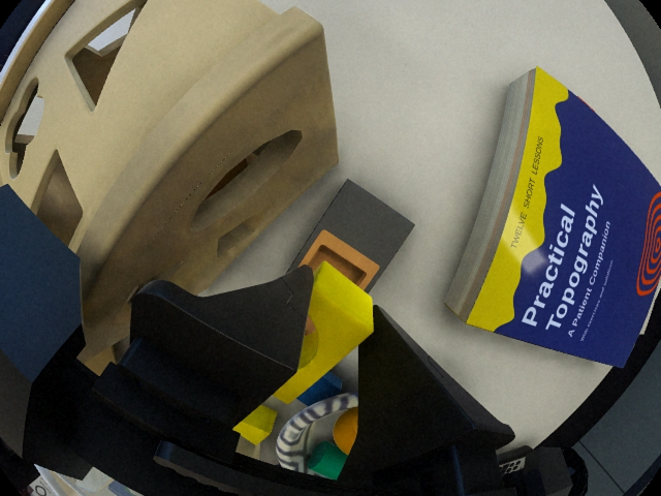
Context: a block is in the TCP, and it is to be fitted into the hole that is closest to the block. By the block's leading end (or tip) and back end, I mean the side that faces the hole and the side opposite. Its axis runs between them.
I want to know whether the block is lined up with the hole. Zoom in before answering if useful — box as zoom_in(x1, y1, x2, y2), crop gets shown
zoom_in(230, 210, 450, 430)
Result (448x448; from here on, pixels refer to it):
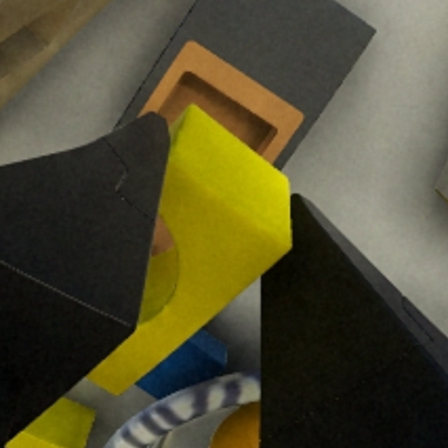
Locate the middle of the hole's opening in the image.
(174, 185)
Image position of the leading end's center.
(162, 225)
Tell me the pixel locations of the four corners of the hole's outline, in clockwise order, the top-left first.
(185, 68), (279, 130), (164, 288), (77, 234)
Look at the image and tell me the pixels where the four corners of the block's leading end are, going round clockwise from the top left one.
(191, 99), (290, 178), (140, 322), (52, 260)
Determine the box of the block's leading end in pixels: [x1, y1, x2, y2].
[52, 99, 290, 322]
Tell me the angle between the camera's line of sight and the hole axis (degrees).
19°
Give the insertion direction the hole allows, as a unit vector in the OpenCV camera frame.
[0.05, -0.13, 0.99]
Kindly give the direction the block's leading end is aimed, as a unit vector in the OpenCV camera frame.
[0.09, -0.28, 0.96]
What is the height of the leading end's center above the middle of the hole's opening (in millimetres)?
30.9 mm
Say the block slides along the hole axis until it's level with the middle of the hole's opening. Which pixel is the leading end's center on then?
(175, 185)
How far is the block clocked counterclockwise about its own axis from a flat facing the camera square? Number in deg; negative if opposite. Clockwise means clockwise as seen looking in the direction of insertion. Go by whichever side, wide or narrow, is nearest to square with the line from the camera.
-23
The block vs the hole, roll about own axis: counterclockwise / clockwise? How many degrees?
clockwise, 6°
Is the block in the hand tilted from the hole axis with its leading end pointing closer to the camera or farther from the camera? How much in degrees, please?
closer, 9°
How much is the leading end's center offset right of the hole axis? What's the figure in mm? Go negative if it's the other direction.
0.2
